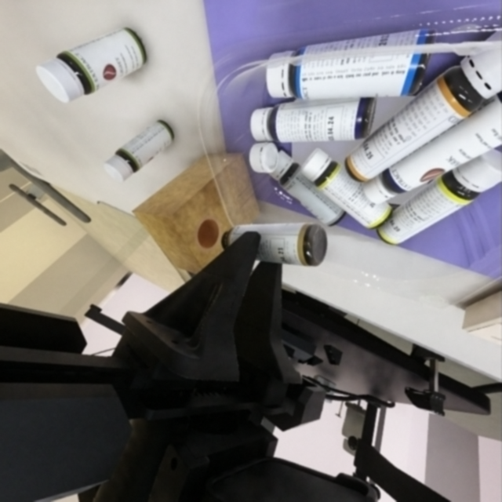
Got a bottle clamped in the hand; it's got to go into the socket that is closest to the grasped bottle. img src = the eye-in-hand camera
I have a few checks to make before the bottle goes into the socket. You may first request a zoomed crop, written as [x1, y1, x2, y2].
[120, 110, 350, 340]
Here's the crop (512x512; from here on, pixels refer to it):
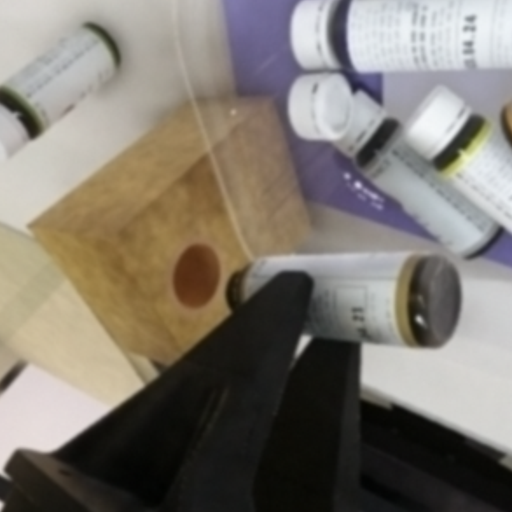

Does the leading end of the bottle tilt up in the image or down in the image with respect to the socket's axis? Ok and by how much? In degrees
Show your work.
Leading end at (243, 293)
50 mm back along its center line: (373, 298)
If it were straight, that would be at (383, 324)
The difference has a component of 22.2 px up in the image
At about 3.68 px/mm, that's 22.2 / 3.68 = 6.0 mm
Its tail end leans asin(6.0 / 50) = 7° that way, so its leading end points down in the image
Answer: Down, 7°

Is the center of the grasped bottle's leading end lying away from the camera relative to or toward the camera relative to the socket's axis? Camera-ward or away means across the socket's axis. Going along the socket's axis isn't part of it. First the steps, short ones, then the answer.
Leading end at (243, 293), socket at (198, 276)
Gap along the axis ≈ 35.5 mm
Pushed straight in, it lands at (169, 276)
Its miss has a component of 28.3 px toward the camera
Scale that way ≈ 1.86 px/mm
Offset = 28.3 / 1.86 = 15.2 mm
Answer: Toward

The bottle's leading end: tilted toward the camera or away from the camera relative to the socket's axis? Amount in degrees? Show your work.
If it were straight, the bottle would be seen about 53° from end-on
It's seen about 43° from end-on
Its tail end leans 53 - 43 = 10° toward the camera, so its leading end points away from the camera
Answer: Away, 10°
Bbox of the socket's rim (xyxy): [173, 243, 220, 309]
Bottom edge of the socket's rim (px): (191, 309)
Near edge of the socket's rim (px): (174, 271)
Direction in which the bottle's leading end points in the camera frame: [-0.75, -0.06, 0.66]
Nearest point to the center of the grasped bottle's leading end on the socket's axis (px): (269, 291)
